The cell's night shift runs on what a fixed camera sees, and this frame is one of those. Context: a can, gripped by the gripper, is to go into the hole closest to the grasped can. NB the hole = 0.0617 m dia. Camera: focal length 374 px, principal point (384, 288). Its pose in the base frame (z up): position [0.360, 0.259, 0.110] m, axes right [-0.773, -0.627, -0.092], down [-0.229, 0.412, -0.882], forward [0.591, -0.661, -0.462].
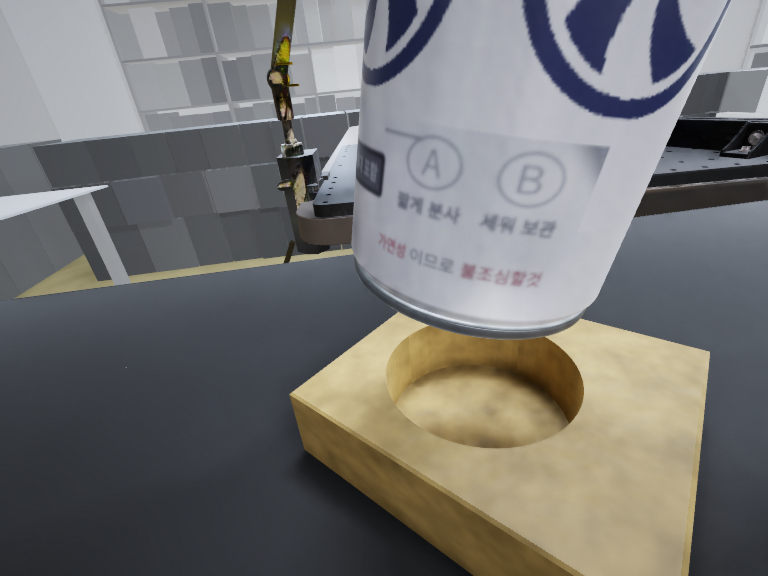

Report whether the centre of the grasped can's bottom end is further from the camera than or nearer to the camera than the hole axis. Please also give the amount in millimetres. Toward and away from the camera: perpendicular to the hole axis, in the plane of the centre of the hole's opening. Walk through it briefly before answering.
Leading end at (465, 271), hole at (478, 369)
Gap along the axis ≈ 40.0 mm
Pushed straight in, it lands at (464, 387)
Its miss has a component of 19.4 px nearer to the camera
Scale that way ≈ 2.11 px/mm
Offset = 19.4 / 2.11 = 9.2 mm
Answer: nearer, 9.2 mm
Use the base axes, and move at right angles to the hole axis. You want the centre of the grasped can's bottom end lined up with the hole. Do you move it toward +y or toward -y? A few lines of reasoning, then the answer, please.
Move to the right ≈ 4.3 mm, along [-0.89, -0.45, 0.00]
Move further from the camera ≈ 9.2 mm, along [0.45, -0.89, 0.00]
y: 4.3 × -0.45 + 9.2 × -0.89 = -10.1 mm
Answer: -y
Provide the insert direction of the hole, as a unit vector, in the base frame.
[0.00, 0.00, -1.00]
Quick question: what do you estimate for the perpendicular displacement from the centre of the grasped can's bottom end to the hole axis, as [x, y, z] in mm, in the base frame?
[0.3, -10.2, 0.0]
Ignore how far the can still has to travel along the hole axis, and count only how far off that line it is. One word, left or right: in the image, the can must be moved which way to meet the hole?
right
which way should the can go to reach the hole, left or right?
right
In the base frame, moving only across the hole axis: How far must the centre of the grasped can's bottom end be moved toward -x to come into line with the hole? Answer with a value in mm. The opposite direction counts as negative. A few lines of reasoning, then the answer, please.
Move to the right ≈ 4.3 mm, along [-0.89, -0.45, 0.00]
Move further from the camera ≈ 9.2 mm, along [0.45, -0.89, 0.00]
x: 4.3 × -0.89 + 9.2 × 0.45 = 0.3 mm
Answer: -0.3
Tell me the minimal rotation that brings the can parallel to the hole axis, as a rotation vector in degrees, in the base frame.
[-5, 10, 0]
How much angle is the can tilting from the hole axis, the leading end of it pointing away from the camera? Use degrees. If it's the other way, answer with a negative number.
0
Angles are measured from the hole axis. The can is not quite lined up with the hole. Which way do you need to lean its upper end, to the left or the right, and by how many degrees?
To the left, 11°
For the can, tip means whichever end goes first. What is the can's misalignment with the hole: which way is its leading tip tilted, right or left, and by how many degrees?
Left, 11 degrees
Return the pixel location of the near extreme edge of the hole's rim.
(478, 447)
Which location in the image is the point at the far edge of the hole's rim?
(478, 318)
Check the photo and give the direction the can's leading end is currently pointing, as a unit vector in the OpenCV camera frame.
[-0.10, 0.86, 0.50]
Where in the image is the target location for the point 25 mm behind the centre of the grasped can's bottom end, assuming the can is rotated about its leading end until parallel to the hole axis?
(466, 173)
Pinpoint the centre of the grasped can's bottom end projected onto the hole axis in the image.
(482, 257)
